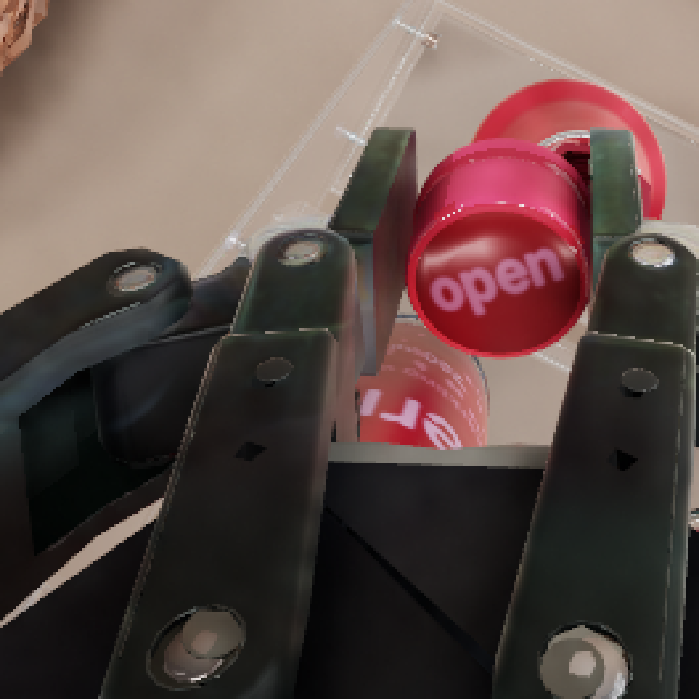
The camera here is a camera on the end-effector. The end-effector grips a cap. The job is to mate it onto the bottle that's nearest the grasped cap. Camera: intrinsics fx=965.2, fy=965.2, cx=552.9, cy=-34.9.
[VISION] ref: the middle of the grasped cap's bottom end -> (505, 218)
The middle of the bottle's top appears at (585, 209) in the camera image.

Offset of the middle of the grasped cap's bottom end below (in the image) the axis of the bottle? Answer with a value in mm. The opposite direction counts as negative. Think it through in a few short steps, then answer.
Leading end at (505, 218), bottle at (585, 209)
Gap along the axis ≈ 9.9 mm
Pushed straight on, it lands at (505, 212)
Its miss has a component of 2.8 px down in the image
Scale that way ≈ 5.91 px/mm
Offset = 2.8 / 5.91 = 0.5 mm
Final answer: 0.5

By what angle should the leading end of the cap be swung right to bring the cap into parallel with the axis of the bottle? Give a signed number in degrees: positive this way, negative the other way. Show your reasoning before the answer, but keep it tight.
Leading end at (505, 218)
10 mm back along its center line: (501, 254)
If it were straight, that would be at (504, 225)
The difference has a component of 3.5 px left
At about 6.54 px/mm, that's 3.5 / 6.54 = 0.5 mm
Its tail end leans asin(0.5 / 10) = 3° that way, so its leading end points right
Final answer: -3

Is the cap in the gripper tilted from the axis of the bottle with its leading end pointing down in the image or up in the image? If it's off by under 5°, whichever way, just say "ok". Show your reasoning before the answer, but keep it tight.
Leading end at (505, 218)
10 mm back along its center line: (501, 254)
If it were straight, that would be at (504, 225)
The difference has a component of 29.6 px down in the image
At about 6.74 px/mm, that's 29.6 / 6.74 = 4.4 mm
Its tail end leans asin(4.4 / 10) = 26° that way, so its leading end points up in the image
Final answer: up

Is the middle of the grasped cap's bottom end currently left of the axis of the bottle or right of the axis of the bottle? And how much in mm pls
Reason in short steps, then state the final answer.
Leading end at (505, 218), bottle at (585, 209)
Gap along the axis ≈ 9.9 mm
Pushed straight on, it lands at (505, 212)
Its miss has a component of 80.7 px left
Scale that way ≈ 5.76 px/mm
Offset = 80.7 / 5.76 = 14.0 mm
Final answer: left, 14.0 mm
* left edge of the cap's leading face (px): (415, 216)
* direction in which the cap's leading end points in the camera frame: [0.01, -0.30, 0.95]
